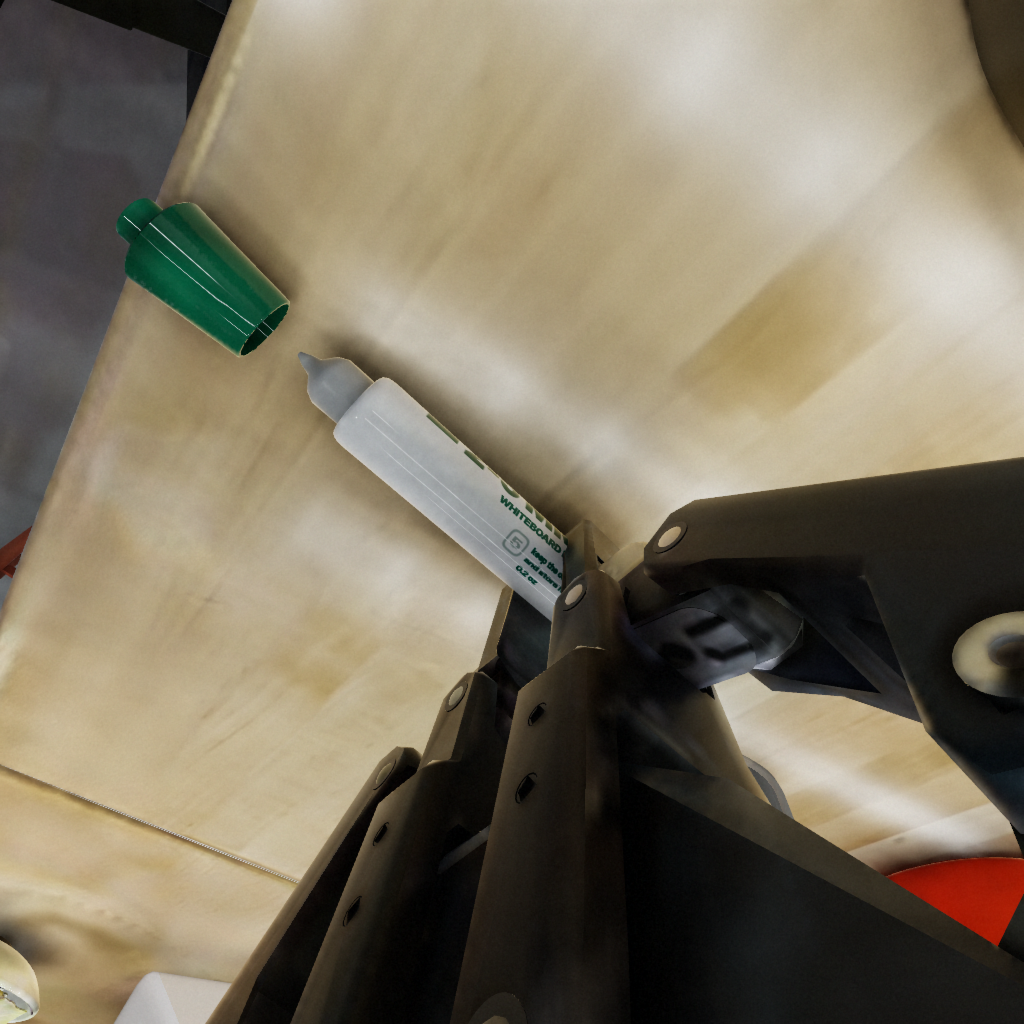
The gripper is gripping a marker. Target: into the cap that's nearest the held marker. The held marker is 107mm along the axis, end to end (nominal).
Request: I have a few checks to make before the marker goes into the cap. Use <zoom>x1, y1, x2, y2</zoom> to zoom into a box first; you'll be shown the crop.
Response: <zoom>180, 220, 510, 550</zoom>
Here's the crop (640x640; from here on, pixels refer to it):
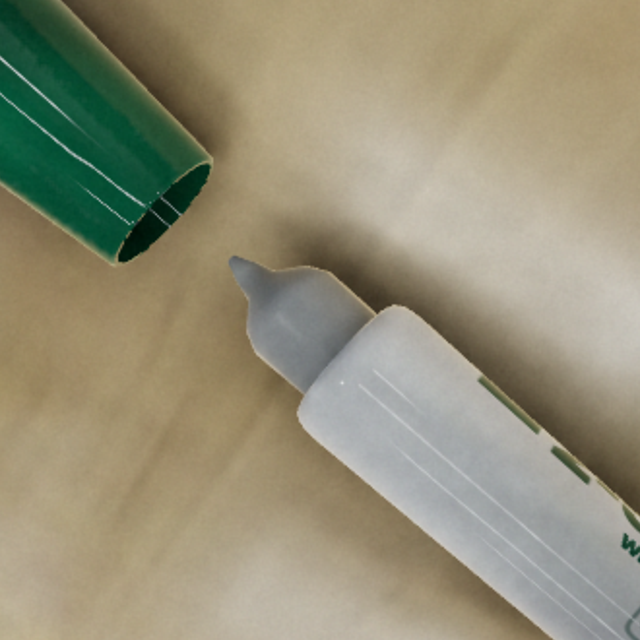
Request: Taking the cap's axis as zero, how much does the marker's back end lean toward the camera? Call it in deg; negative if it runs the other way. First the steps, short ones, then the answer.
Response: If it were straight, the marker would be seen about 83° from end-on
It's seen about 77° from end-on
Its back end leans 83 - 77 = 6° toward the camera, so its leading end points away from the camera
Answer: 6
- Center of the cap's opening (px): (164, 213)
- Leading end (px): (231, 259)
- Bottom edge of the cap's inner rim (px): (119, 263)
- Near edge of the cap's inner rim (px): (153, 203)
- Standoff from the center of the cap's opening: 7.3 mm
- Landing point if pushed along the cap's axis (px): (171, 206)
